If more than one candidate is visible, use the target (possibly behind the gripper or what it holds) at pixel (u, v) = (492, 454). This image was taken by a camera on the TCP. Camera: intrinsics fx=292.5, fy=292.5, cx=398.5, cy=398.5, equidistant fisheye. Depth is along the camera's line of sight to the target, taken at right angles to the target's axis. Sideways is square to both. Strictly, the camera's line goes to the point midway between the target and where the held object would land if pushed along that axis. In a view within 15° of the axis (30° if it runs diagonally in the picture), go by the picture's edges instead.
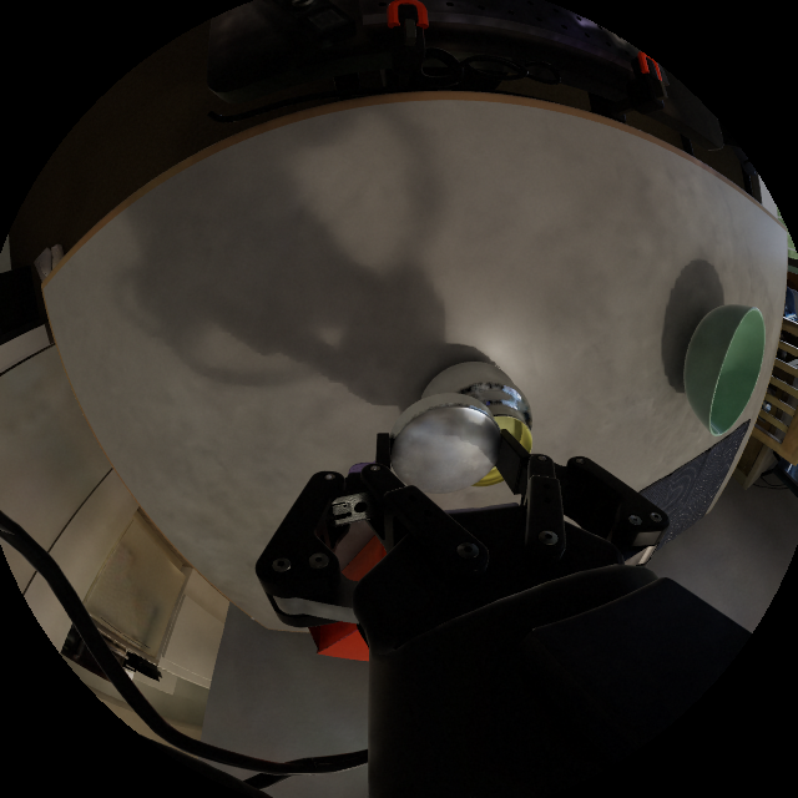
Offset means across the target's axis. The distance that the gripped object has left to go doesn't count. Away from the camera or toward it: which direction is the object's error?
Toward the camera.
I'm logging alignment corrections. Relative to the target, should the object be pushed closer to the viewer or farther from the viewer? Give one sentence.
It should be pushed farther from the viewer.
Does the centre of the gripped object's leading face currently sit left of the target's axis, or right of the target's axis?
left
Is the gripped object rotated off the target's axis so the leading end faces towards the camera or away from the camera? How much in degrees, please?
1° towards
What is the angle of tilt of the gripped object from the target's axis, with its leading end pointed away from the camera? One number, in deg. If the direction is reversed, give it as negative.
-1
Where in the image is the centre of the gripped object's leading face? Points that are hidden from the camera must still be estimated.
x=444, y=441
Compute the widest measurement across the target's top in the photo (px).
90
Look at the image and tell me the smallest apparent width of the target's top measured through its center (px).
65
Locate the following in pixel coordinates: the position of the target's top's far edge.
x=501, y=482
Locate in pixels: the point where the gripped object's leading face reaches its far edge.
x=461, y=475
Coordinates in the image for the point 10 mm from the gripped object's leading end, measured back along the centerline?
x=447, y=452
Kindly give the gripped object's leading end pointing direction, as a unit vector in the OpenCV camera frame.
[-0.05, -0.48, 0.88]
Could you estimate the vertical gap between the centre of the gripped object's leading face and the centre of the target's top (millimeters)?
1.5
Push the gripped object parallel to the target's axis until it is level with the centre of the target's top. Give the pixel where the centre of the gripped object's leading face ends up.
x=443, y=439
